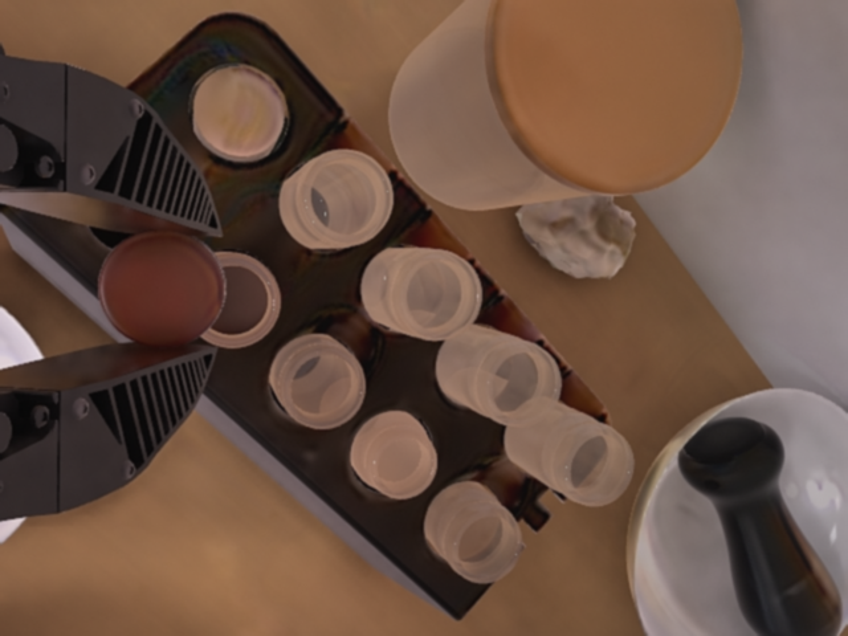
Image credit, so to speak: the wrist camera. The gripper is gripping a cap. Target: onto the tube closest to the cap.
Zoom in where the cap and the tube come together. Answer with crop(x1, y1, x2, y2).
crop(0, 130, 450, 580)
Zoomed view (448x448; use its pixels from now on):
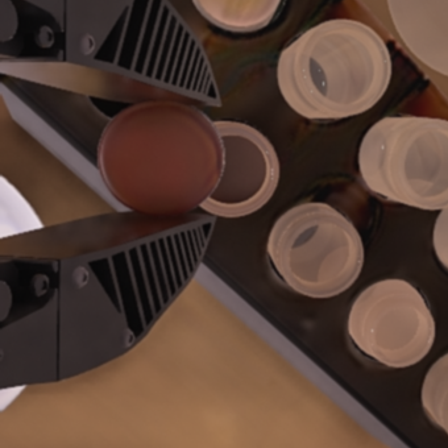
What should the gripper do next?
Move the cap 17.6 mm to the right and 5.2 mm toward the bottom of the picture. Then guide it straight on.
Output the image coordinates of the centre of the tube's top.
(232, 172)
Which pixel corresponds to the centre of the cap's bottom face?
(165, 156)
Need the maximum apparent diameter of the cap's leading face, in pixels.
122
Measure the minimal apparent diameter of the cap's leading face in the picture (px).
114
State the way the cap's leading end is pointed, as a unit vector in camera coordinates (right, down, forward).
[-0.29, -0.08, 0.95]
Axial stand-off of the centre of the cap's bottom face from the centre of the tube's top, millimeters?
Unclear when looking along the axis: about 2 to 23 mm. A look from the side would settle it.
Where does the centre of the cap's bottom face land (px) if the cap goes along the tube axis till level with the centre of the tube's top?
(166, 155)
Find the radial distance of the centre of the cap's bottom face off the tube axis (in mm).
18.4
